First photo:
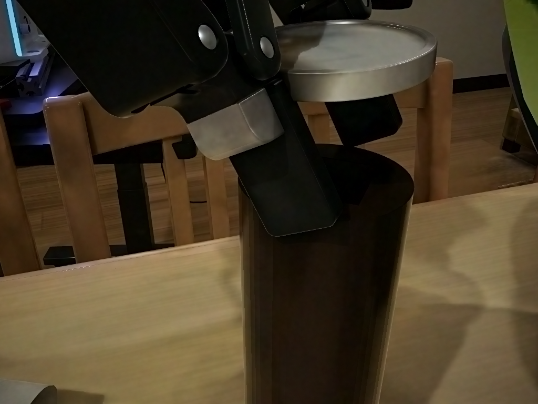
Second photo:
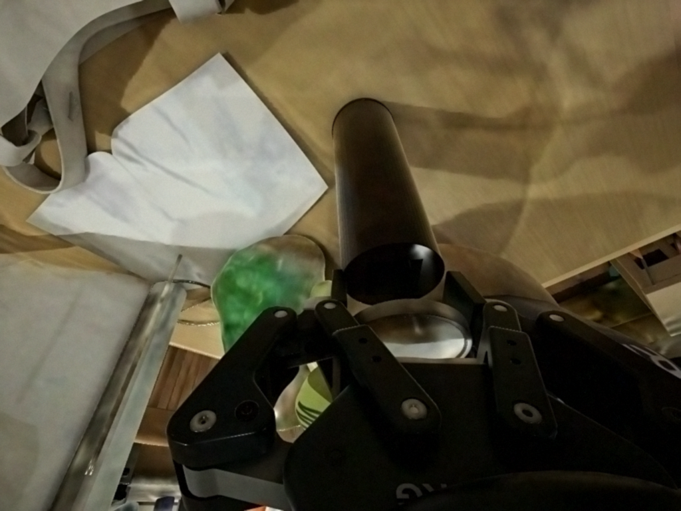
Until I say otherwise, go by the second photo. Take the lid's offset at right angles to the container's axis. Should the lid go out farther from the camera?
Yes
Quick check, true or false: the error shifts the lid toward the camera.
True
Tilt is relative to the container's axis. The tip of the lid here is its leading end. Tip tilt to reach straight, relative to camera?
4° toward the camera.
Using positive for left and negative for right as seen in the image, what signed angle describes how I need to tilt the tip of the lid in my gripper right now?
3°
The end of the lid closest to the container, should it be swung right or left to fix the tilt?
It should be swung left.
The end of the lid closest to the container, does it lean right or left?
It leans right.
